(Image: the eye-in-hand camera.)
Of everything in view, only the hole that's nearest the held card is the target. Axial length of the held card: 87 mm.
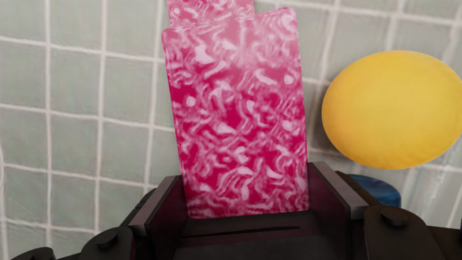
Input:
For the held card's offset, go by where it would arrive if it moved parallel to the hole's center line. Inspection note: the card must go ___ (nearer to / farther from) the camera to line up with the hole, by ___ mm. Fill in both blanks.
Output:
Nearer to, 6 mm
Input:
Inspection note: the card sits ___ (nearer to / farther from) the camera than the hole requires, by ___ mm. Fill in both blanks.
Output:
Farther from, 6 mm
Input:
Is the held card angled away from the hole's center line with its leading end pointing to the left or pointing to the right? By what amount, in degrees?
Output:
1° left
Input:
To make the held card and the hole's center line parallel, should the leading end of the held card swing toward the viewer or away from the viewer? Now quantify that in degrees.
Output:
2° away
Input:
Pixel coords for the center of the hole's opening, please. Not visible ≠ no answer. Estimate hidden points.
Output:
(232, 232)
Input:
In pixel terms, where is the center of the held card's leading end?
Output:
(248, 215)
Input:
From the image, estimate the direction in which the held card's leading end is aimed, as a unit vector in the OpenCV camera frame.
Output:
[0.11, 0.98, 0.14]
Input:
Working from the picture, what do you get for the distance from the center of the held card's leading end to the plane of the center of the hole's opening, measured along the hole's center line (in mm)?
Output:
3
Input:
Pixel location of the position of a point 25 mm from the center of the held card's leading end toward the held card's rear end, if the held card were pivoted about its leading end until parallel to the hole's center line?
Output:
(241, 164)
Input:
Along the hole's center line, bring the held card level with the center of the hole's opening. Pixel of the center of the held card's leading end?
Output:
(249, 222)
